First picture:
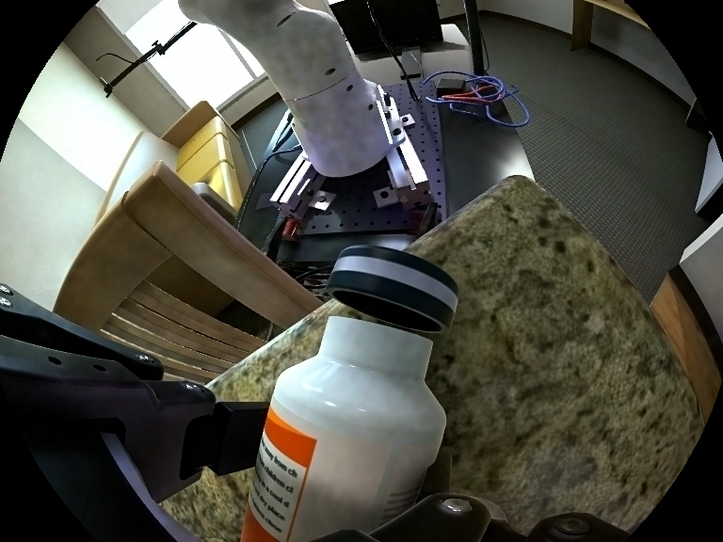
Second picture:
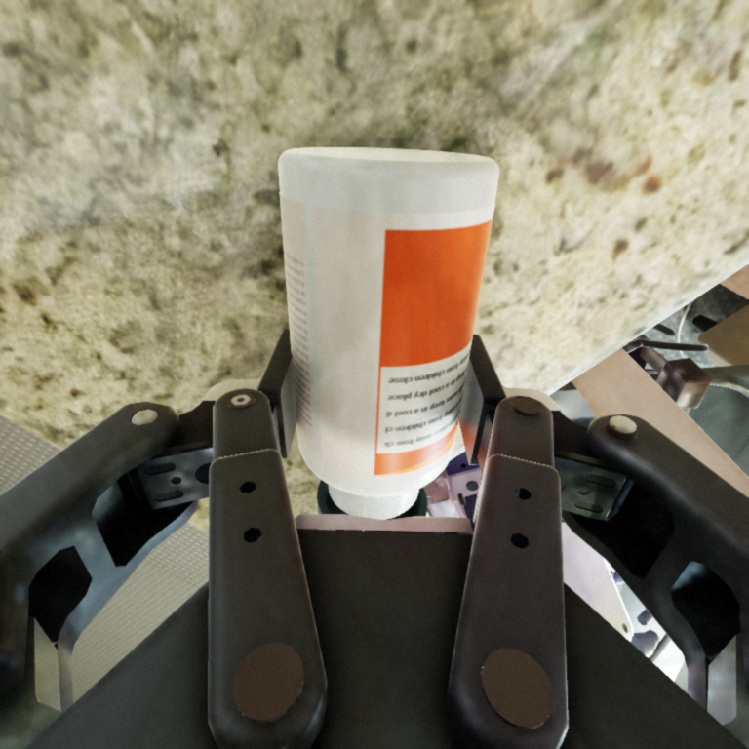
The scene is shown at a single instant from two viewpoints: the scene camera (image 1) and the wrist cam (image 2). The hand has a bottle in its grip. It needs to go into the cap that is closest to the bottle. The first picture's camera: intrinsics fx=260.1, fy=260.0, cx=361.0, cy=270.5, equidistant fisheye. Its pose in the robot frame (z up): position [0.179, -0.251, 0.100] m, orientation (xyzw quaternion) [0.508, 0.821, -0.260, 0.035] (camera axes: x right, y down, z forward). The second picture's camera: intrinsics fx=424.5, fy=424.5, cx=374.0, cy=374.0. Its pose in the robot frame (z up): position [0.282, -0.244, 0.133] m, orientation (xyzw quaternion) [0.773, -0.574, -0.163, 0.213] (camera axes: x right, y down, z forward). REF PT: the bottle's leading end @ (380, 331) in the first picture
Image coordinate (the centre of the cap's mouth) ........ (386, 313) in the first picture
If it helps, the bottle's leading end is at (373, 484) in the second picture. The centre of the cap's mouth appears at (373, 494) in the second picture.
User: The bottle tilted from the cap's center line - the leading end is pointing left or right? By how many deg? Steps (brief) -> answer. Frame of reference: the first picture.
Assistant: Leading end at (380, 331)
50 mm back along its center line: (337, 482)
If it were straight, that would be at (324, 477)
The difference has a component of 14.4 px right
At about 3.29 px/mm, that's 14.4 / 3.29 = 4.4 mm
Its tail end leans asin(4.4 / 50) = 5° that way, so its leading end points left
Answer: left, 5 deg

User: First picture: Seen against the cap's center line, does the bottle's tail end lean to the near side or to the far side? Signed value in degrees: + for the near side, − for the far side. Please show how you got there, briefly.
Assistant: Leading end at (380, 331)
50 mm back along its center line: (337, 482)
If it were straight, that would be at (324, 477)
The difference has a component of 1.1 px to the near side
At about 1.44 px/mm, that's 1.1 / 1.44 = 0.8 mm
Its tail end leans asin(0.8 / 50) = 1° that way, so its leading end points to the far side
Answer: 1

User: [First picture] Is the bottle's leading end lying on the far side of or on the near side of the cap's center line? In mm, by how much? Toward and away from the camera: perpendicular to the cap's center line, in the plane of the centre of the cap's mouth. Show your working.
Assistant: The first picture: leading end at (380, 331), cap at (386, 313)
The second picture: leading end at (373, 484), cap at (373, 494)
Let g be the gap along the axis, d the offset away from the first picture's camera, and s the offset to the right in the first picture
s ≈ 0.2 mm
In the first picture it looks 5.7 mm out along the axis: 0.99 g + 0.16 d = 5.7
In the second picture it looks 3.4 mm out along the axis: 0.69 g + 0.71 d + 0.13 s = 3.4
Solving: g = 5.9 mm, d = -1.0 mm
Answer: near side, 1.0 mm

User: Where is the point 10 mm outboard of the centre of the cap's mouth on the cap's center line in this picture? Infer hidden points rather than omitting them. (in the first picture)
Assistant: (375, 344)

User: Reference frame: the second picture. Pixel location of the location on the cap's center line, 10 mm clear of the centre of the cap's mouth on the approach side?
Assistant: (376, 473)

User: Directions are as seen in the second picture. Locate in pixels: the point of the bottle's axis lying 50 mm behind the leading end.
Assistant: (379, 358)

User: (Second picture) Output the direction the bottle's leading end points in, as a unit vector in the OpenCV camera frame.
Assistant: [-0.04, 0.86, 0.51]

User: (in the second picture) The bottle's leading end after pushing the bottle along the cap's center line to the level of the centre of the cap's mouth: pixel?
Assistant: (371, 495)

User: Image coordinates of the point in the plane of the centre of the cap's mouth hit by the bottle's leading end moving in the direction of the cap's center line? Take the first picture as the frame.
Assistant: (387, 313)
